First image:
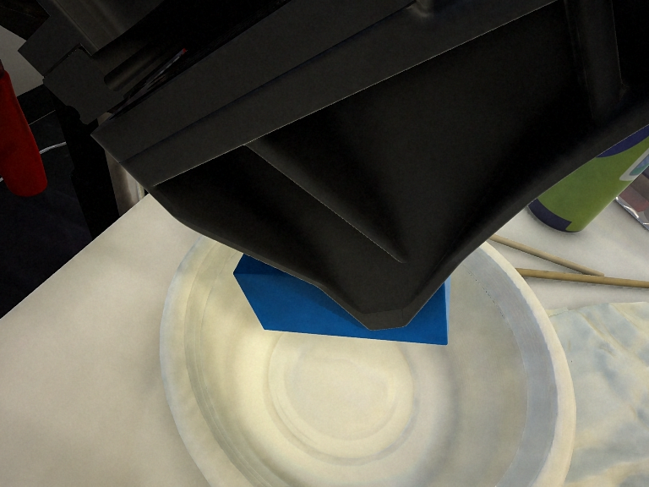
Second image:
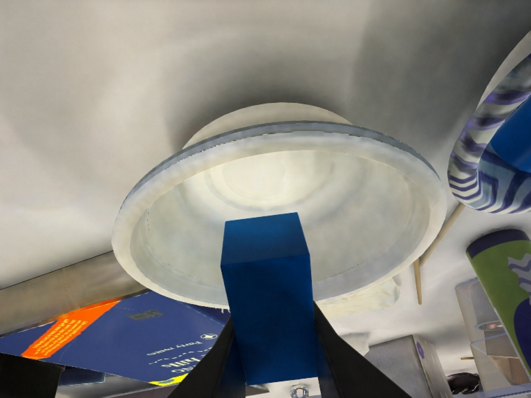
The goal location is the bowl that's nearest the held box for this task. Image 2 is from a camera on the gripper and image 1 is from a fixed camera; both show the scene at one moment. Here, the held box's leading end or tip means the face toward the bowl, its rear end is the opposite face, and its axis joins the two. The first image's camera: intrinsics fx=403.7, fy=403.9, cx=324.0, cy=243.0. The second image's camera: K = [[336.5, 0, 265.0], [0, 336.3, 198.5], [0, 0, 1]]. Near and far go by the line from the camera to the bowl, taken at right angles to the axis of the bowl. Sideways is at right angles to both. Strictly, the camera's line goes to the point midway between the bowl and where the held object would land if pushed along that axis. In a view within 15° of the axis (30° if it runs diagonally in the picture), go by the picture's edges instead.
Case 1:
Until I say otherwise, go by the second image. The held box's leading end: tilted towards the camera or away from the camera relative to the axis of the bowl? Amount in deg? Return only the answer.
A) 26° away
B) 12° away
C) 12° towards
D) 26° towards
A
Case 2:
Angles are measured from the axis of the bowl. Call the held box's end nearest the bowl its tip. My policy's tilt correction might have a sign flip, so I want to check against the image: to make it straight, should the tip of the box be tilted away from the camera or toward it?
The tip should be tilted toward the camera.
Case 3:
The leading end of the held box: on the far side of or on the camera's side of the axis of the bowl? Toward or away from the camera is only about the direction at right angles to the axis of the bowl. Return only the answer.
camera's side
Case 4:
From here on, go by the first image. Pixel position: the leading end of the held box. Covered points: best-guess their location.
(357, 301)
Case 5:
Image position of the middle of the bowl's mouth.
(378, 320)
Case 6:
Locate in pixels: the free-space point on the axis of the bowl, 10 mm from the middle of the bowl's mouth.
(386, 306)
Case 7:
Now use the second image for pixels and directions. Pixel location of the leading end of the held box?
(269, 275)
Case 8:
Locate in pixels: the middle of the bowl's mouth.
(281, 254)
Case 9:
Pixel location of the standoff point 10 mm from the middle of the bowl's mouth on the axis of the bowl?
(283, 273)
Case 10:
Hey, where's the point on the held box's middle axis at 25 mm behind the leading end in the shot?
(273, 319)
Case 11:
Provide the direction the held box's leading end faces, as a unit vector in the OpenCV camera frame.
[-0.05, -0.44, 0.90]
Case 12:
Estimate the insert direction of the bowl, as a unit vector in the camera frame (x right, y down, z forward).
[-0.09, -0.79, 0.61]
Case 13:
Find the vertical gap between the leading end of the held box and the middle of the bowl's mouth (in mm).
16 mm
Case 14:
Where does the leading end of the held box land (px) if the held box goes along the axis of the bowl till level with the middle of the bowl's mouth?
(266, 244)
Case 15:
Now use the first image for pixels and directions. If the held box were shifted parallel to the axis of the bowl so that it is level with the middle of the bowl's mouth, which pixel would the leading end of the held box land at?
(345, 324)
